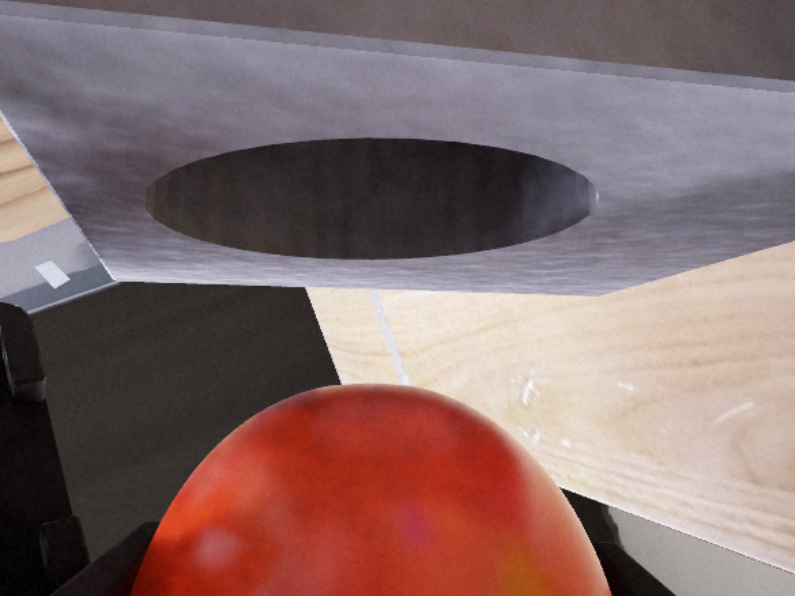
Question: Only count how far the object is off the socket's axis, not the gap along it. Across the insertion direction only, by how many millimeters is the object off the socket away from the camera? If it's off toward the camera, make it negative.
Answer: -8.8 mm
